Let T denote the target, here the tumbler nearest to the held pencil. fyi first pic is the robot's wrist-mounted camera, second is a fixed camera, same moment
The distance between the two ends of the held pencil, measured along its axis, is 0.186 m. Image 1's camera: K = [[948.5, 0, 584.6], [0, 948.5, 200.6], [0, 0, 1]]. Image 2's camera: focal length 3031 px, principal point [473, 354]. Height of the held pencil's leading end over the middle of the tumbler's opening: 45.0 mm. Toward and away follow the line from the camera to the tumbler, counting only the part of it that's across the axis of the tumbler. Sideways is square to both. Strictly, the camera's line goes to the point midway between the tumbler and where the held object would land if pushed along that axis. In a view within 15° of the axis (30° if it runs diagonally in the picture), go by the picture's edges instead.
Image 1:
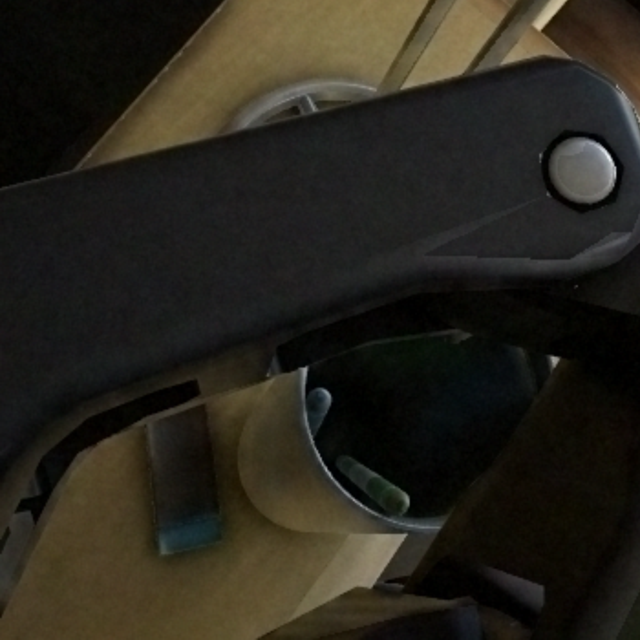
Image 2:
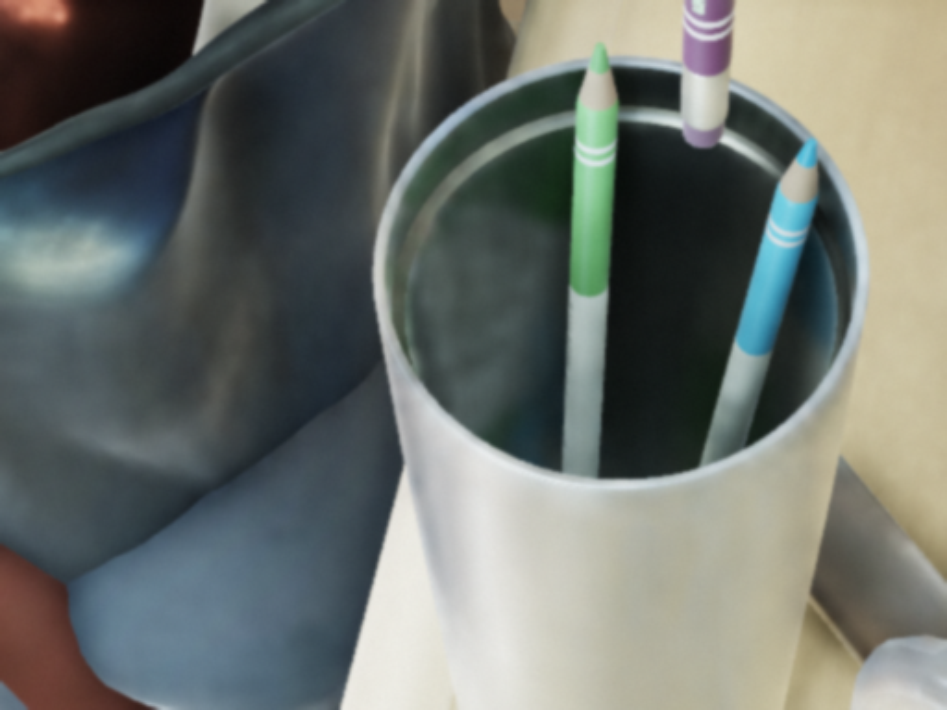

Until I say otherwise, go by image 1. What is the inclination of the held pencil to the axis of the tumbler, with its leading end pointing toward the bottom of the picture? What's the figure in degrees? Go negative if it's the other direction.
0

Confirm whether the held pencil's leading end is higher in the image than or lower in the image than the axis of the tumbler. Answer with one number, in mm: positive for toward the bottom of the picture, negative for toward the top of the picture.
-11.5

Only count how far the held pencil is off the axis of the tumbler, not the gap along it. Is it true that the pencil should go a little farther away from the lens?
Yes

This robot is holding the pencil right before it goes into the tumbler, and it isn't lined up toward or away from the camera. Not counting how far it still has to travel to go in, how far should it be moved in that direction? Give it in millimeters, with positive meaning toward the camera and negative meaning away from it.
-4.4 mm

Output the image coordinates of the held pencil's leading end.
[451, 332]

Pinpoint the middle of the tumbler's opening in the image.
[436, 390]

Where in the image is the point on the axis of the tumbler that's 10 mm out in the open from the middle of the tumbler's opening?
[446, 385]

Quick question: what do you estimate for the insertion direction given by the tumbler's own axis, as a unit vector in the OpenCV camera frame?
[-0.42, 0.32, 0.85]

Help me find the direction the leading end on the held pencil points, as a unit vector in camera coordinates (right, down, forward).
[-0.42, 0.32, 0.85]

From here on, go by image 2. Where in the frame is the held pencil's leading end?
[703, 133]

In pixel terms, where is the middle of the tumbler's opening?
[620, 263]

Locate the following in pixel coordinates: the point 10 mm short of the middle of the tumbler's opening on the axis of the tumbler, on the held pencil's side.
[620, 233]

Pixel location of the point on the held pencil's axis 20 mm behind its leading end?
[706, 59]

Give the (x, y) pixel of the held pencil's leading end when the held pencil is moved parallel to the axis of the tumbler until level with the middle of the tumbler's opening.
[695, 279]

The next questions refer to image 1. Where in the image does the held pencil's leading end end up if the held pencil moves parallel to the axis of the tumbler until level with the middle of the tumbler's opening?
[404, 363]

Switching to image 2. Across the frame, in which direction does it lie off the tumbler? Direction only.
right

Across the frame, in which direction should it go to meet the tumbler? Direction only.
left

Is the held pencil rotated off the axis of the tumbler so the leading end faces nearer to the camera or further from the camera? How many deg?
0 degrees
